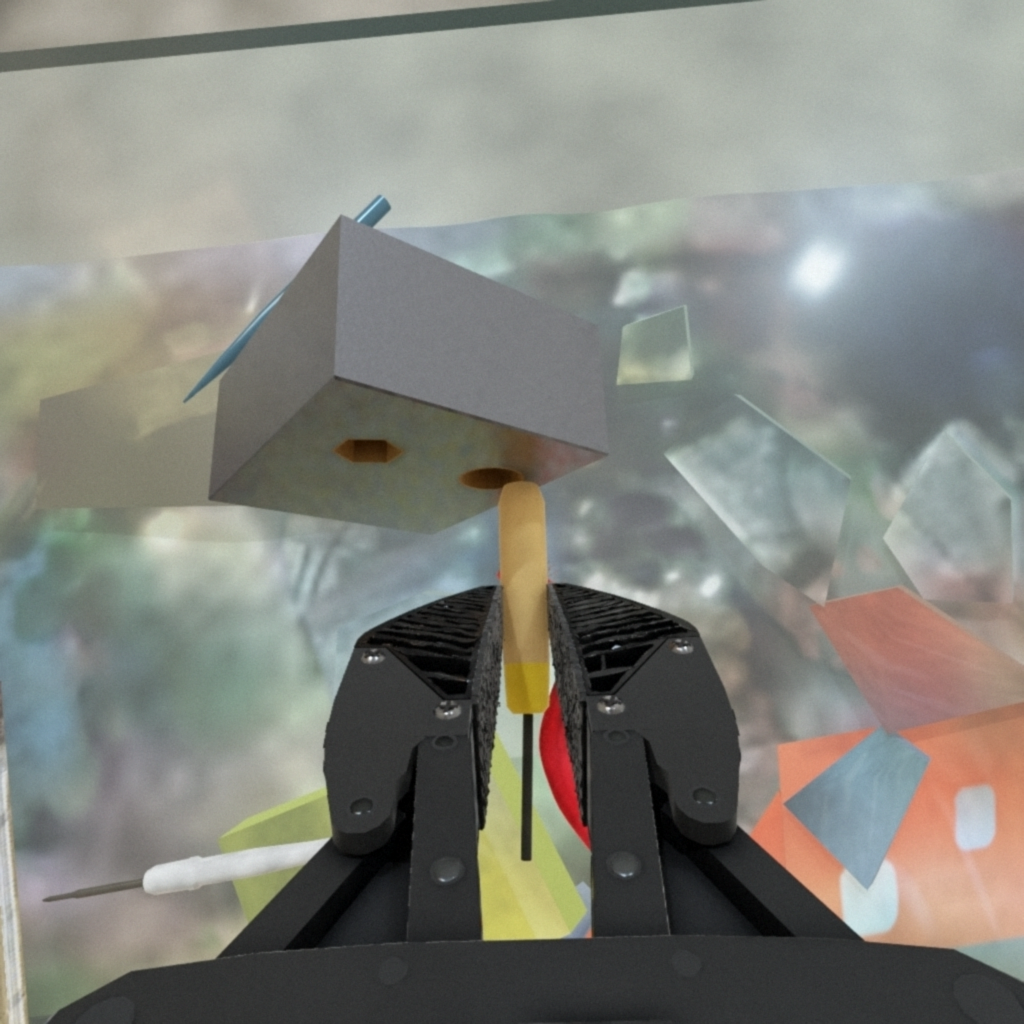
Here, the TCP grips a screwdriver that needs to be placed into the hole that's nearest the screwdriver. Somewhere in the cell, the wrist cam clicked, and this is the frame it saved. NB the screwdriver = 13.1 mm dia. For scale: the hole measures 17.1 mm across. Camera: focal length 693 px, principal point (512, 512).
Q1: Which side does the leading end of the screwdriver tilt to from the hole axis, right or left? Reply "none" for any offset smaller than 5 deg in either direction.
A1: none
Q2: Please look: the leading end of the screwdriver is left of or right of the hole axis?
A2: Right
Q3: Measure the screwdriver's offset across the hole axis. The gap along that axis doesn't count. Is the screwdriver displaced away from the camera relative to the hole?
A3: Yes
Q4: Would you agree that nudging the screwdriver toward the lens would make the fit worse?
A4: No
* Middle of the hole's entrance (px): (491, 479)
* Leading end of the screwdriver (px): (520, 487)
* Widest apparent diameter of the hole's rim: 60 px
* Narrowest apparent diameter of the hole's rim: 21 px
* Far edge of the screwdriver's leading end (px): (520, 493)
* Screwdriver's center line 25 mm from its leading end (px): (523, 573)
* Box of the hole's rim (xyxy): [461, 468, 521, 489]
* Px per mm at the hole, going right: 3.5
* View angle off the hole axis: 70 deg
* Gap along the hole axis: 2.0 mm
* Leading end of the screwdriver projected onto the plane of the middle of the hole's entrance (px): (520, 480)
